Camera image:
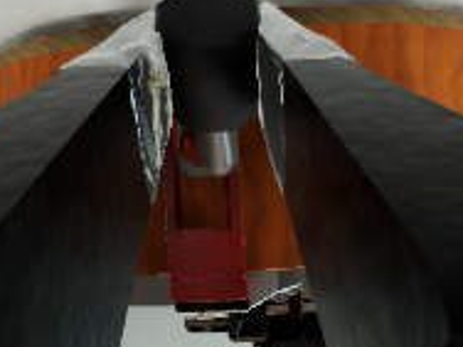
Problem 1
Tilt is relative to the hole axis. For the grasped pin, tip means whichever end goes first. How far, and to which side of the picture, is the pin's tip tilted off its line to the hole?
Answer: 5° to the left
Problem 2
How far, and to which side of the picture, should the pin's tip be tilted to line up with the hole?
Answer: 5° to the right
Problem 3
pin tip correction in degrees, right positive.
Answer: 5
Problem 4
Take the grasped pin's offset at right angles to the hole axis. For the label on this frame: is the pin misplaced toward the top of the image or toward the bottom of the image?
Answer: Top
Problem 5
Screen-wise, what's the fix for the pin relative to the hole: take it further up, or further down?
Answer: Take it further down on the screen.
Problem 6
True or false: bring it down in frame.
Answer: True
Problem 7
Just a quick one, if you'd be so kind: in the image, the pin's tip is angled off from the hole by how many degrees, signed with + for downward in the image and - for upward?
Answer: +28°
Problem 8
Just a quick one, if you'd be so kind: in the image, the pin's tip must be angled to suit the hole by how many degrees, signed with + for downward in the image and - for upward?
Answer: -28°
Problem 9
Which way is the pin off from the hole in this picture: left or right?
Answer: right
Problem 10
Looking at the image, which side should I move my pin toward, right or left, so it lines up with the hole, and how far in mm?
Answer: Left, 4.7 mm
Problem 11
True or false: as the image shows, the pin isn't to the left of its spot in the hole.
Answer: True
